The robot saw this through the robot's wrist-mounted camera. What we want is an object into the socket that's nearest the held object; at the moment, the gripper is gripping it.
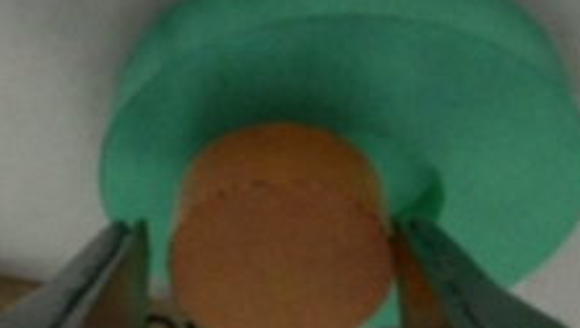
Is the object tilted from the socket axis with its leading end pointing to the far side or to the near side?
far side

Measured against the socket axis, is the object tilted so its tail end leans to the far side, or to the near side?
near side

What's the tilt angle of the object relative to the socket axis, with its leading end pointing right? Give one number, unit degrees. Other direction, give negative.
-1

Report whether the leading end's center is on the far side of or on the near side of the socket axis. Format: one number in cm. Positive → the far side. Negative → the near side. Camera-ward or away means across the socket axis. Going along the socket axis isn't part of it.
-0.92

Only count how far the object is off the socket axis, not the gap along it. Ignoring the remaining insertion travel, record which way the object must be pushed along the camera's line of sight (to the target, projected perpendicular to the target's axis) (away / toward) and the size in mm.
Away, 9.2 mm
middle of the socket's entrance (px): (342, 202)
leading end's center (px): (280, 207)
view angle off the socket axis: 52 deg
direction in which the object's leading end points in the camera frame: [0.01, -0.48, 0.88]

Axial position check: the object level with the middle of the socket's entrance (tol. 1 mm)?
no
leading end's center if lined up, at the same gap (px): (344, 239)
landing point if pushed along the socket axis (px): (281, 170)
